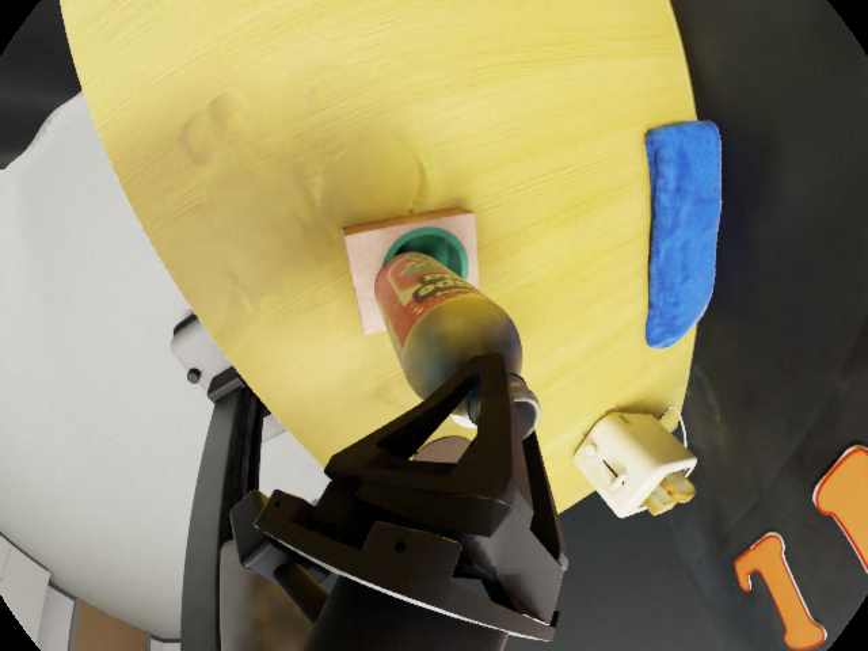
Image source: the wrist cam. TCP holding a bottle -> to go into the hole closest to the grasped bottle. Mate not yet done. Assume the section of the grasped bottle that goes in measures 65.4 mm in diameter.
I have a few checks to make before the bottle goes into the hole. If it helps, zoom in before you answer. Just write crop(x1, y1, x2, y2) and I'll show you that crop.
crop(240, 200, 480, 440)
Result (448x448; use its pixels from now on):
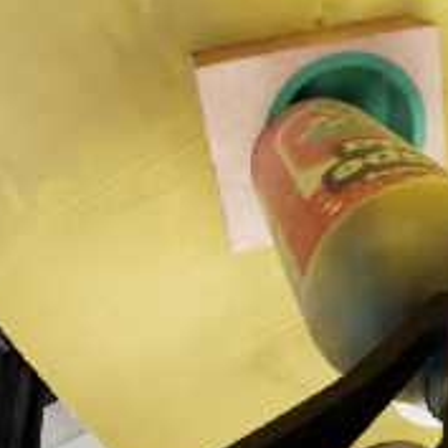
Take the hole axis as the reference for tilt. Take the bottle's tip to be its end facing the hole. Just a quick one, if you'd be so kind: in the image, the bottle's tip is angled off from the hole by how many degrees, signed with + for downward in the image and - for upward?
+5°
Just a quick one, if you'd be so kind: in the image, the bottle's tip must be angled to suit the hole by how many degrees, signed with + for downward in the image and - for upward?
-5°
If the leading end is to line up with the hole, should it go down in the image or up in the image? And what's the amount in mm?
Up, 11.5 mm
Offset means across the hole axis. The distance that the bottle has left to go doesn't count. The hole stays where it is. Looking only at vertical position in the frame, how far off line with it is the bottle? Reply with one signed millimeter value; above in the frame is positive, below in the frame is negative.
-11.5 mm
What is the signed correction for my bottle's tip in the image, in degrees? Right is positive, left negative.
-3°
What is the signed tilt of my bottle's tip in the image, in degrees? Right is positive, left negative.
3°
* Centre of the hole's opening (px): (348, 135)
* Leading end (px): (318, 165)
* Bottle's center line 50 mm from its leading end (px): (344, 198)
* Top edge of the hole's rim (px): (347, 65)
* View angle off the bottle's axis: 20°
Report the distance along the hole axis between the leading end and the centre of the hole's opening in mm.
Can't tell exactly from this far: probably 0 to 24 mm. A closer look would settle it.
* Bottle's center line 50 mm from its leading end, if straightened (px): (350, 208)
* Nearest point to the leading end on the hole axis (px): (351, 138)
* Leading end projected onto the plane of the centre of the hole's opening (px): (316, 161)
